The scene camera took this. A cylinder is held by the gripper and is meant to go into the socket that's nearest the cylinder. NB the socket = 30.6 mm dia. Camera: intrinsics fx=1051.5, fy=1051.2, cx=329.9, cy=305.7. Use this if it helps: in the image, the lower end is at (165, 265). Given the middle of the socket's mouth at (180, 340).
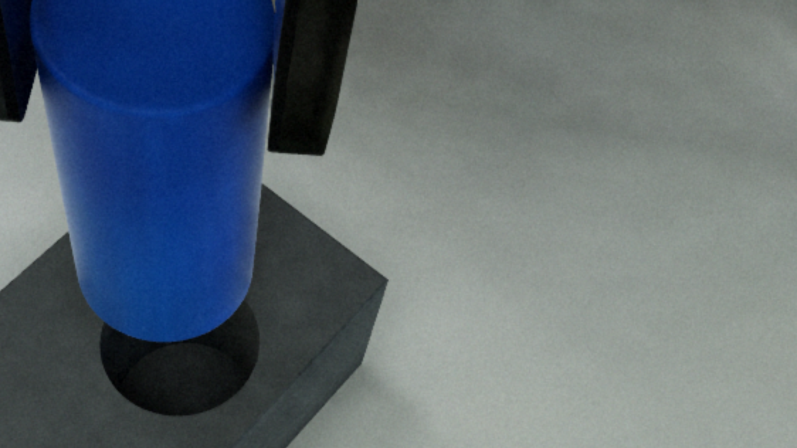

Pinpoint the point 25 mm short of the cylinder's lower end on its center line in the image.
(162, 182)

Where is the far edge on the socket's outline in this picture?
(174, 270)

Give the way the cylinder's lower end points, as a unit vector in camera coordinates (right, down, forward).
[-0.12, 0.46, 0.88]

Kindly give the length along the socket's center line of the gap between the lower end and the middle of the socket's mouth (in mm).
26.3

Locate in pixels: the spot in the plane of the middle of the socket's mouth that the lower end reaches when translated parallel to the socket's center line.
(171, 329)

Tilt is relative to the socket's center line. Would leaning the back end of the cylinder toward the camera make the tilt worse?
No

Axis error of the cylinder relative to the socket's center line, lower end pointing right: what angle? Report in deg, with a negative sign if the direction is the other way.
-2

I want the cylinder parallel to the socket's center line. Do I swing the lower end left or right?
right

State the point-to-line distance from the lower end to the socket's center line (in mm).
3.0
